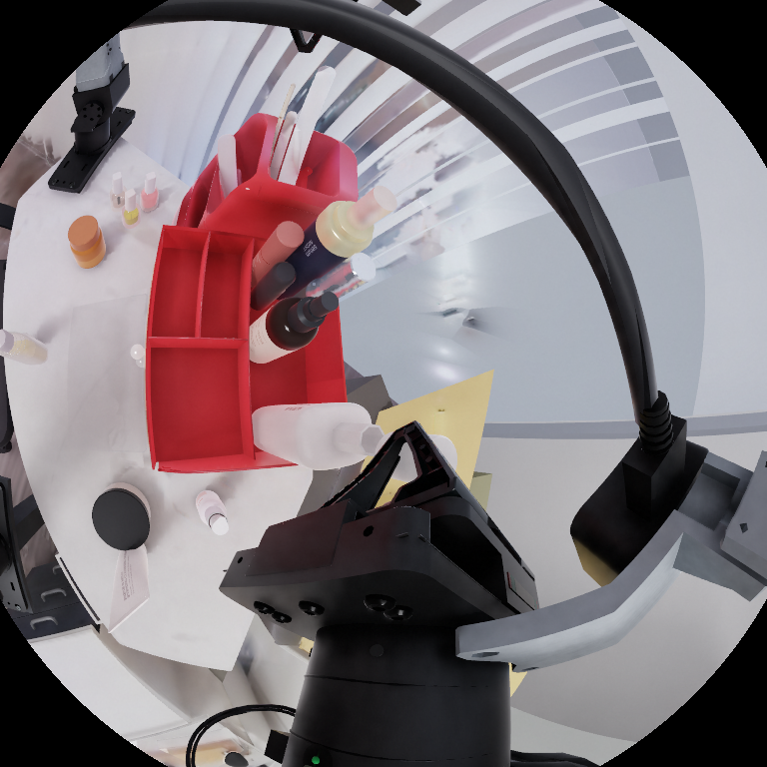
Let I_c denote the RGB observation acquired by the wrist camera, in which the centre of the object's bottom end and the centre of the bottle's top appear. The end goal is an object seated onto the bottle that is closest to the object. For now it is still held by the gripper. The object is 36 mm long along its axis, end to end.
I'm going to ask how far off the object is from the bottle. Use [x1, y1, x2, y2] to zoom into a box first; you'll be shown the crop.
[330, 390, 440, 500]
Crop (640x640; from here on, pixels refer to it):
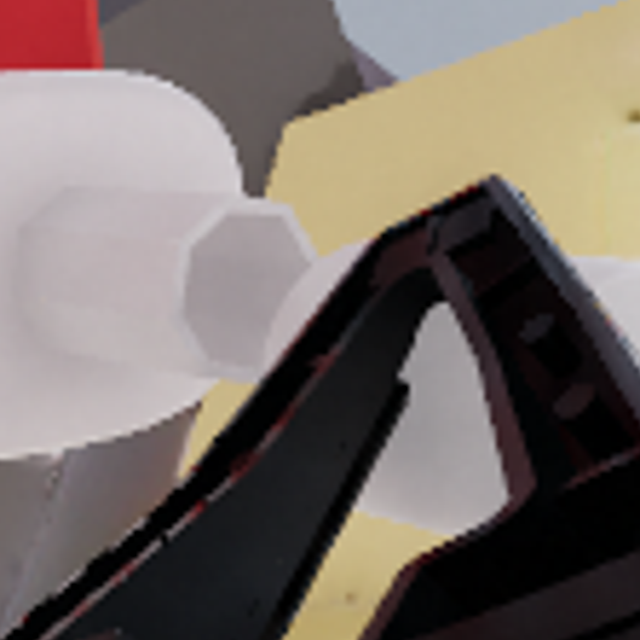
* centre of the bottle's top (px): [249, 289]
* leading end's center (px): [376, 375]
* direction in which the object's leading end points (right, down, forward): [-0.55, 0.09, 0.83]
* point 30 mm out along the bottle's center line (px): [449, 311]
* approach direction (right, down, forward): [-0.64, 0.07, 0.76]
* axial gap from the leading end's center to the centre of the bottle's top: 21.8 mm
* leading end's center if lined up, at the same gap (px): [389, 305]
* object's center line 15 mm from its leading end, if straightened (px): [489, 391]
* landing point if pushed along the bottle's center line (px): [237, 353]
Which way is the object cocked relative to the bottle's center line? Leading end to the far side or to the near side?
far side
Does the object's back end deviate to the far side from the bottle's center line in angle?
no
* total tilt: 7°
